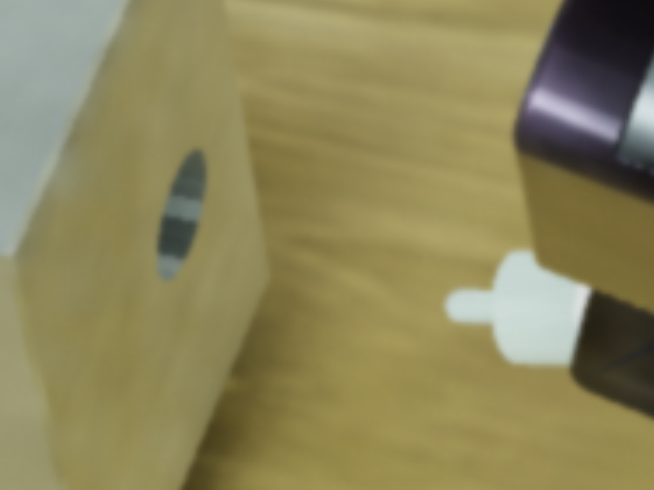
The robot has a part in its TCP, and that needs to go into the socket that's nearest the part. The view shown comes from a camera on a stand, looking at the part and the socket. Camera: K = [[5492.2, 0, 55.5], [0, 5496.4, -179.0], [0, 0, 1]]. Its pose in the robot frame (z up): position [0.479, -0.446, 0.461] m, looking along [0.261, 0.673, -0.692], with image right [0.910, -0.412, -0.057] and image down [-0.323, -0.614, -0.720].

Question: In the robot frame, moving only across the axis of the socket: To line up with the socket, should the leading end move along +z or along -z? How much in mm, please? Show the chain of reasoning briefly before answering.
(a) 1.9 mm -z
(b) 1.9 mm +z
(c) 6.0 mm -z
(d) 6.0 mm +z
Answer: Move down in the image ≈ -2.0 mm, along [-0.56, -0.53, -0.64]
Move farther from the camera ≈ -0.8 mm, along [0.46, 0.44, -0.77]
z: -2.0 × -0.64 + -0.8 × -0.77 = 1.9 mm
So: b

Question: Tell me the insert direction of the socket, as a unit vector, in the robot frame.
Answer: [-0.69, 0.72, 0.00]

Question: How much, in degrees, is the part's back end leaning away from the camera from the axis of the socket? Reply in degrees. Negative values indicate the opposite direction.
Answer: -17

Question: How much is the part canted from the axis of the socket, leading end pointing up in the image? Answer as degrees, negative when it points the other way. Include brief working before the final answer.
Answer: Leading end at (447, 306)
10 mm back along its center line: (538, 307)
If it were straight, that would be at (545, 331)
The difference has a component of 21.6 px up in the image
At about 10.37 px/mm, that's 21.6 / 10.37 = 2.1 mm
Its back end leans asin(2.1 / 10) = 12° that way, so its leading end points down in the image
So: -12

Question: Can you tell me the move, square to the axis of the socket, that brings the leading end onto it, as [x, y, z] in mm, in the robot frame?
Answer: [0.8, 0.7, 1.9]

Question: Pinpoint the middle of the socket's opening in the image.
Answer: (181, 214)

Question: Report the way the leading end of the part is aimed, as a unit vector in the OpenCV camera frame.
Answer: [-0.84, 0.03, 0.55]

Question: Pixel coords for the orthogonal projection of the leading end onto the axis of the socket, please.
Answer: (451, 285)

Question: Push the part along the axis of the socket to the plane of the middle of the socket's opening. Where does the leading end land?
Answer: (178, 235)

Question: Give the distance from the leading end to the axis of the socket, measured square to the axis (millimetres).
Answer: 2.2
